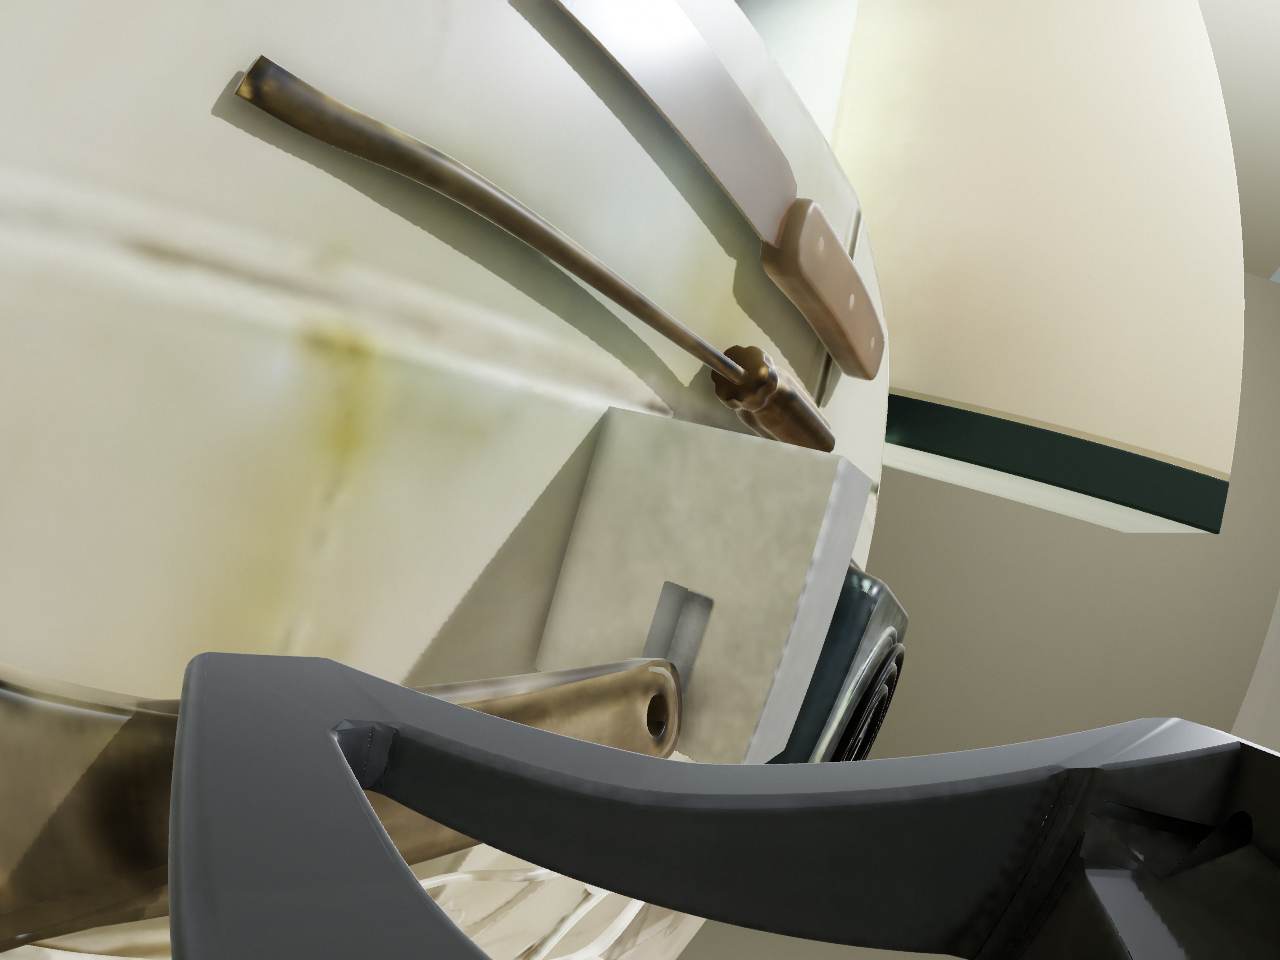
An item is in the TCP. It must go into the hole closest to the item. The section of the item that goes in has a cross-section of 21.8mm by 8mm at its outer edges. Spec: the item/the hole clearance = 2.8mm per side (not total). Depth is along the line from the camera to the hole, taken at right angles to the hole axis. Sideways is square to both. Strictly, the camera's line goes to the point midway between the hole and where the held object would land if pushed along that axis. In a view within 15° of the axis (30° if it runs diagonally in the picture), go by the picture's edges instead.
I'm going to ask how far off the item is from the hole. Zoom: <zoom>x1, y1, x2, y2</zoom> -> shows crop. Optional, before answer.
<zoom>470, 530, 900, 960</zoom>
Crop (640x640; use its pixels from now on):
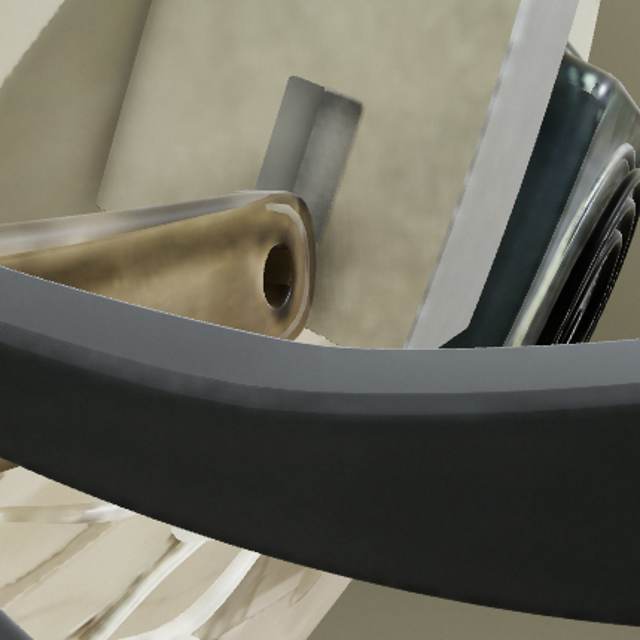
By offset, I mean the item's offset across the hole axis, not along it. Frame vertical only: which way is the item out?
Toward the bottom
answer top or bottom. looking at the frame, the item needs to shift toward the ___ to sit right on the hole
top
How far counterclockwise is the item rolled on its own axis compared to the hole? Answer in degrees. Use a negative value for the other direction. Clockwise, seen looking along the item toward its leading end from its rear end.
20.8
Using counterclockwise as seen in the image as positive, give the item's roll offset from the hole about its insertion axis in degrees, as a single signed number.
20.8
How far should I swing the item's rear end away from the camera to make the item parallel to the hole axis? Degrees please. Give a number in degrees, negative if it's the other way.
6.3
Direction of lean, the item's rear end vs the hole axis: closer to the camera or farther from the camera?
Closer
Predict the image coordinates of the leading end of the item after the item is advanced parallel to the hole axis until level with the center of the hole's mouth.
(313, 254)
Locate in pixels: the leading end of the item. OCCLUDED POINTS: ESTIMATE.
(293, 260)
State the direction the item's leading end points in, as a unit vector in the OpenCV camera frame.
[0.47, 0.21, 0.86]
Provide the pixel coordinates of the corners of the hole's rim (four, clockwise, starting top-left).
(290, 73), (364, 102), (309, 271), (240, 234)
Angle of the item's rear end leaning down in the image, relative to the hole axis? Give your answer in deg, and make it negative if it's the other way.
-0.6
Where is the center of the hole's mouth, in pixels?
(300, 172)
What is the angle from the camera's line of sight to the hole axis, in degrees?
31.4°
